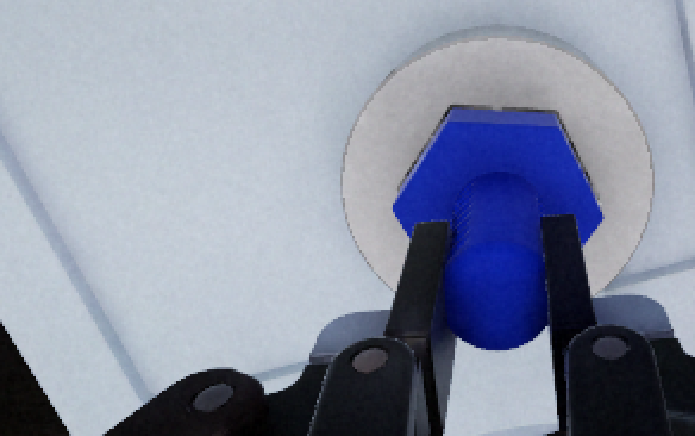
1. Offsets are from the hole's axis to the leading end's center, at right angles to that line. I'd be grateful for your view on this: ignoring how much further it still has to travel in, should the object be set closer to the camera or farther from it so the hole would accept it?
farther

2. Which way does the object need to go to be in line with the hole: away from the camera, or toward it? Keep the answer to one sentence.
It needs to go away from the camera.

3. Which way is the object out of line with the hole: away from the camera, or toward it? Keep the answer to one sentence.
It is out of line toward the camera.
